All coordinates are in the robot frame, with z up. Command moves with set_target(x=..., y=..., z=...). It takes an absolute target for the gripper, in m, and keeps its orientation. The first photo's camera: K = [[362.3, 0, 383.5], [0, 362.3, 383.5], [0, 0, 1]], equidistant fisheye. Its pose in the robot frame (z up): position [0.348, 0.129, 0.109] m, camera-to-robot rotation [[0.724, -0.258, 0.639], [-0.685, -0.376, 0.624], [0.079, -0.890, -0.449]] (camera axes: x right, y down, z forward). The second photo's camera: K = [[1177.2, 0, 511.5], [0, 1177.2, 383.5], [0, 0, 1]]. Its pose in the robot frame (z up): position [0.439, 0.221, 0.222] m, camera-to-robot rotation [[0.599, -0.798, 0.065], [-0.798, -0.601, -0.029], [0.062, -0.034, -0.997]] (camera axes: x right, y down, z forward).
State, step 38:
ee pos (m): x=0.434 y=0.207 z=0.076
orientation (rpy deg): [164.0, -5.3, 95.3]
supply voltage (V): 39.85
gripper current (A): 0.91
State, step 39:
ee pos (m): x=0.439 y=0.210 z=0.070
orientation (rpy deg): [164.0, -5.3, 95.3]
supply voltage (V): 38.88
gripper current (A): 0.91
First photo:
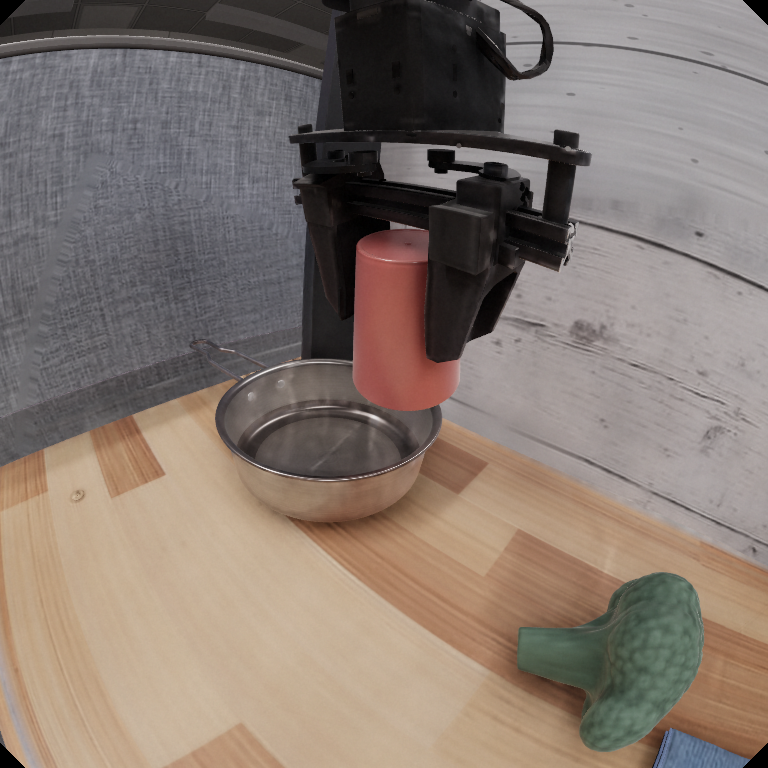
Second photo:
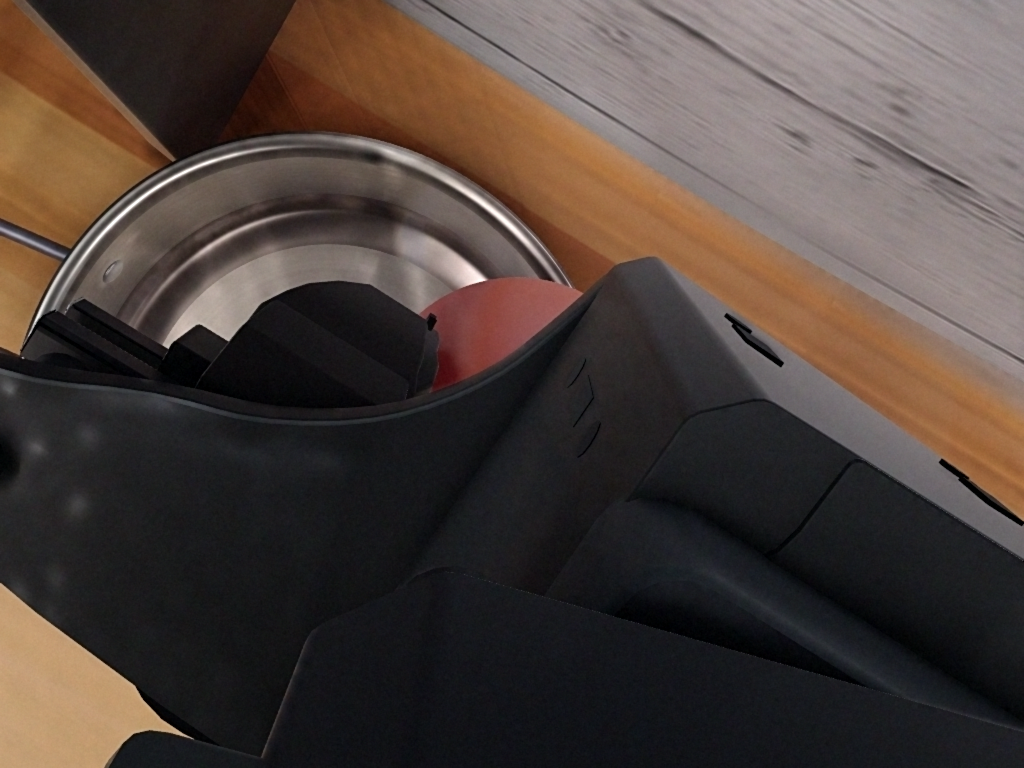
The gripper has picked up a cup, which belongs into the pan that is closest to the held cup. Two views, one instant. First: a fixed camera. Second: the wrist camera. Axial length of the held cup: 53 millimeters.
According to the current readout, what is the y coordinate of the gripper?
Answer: 0.210 m
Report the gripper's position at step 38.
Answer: x=0.434 y=0.207 z=0.076
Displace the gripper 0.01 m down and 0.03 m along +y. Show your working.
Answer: Now at x=0.439 y=0.210 z=0.070
Move by x=0.000 y=0.030 z=-0.010
x: 0.439 + 0.000 = 0.439
y: 0.210 + 0.030 = 0.240
z: 0.070 - 0.010 = 0.060
So: set_target(x=0.439, y=0.240, z=0.060)
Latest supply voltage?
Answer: 38.88 V
